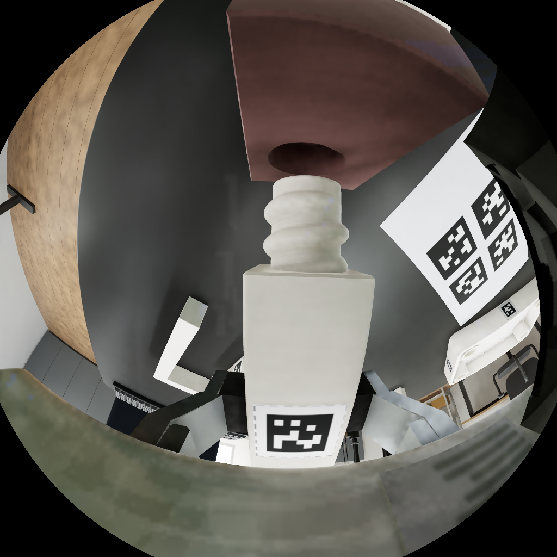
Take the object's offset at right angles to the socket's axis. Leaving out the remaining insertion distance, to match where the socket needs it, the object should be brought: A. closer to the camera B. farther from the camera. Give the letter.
B
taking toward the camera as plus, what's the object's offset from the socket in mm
+3 mm
